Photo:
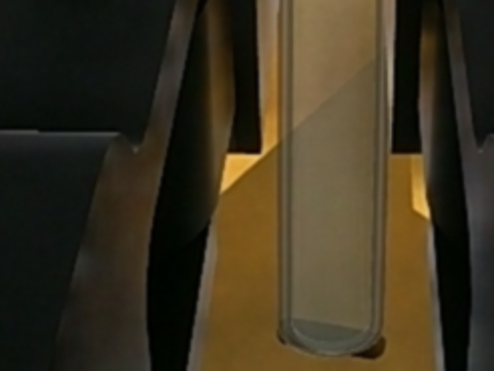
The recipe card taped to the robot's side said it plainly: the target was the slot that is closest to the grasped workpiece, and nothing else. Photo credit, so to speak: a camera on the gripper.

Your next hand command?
Tilt the grasped workpiece's back end 4 degrees toward the camera, pivoting on its leading end. Roll it 12 degrees clockwise, as seen from its back end. Shift the grasped workpiece 6.9 mm away from the camera. Then slide it straight in.
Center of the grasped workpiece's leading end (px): (330, 354)
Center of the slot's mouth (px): (330, 337)
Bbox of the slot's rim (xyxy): [276, 317, 385, 359]
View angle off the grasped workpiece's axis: 40 degrees
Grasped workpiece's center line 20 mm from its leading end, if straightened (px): (333, 221)
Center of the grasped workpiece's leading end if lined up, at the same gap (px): (331, 299)
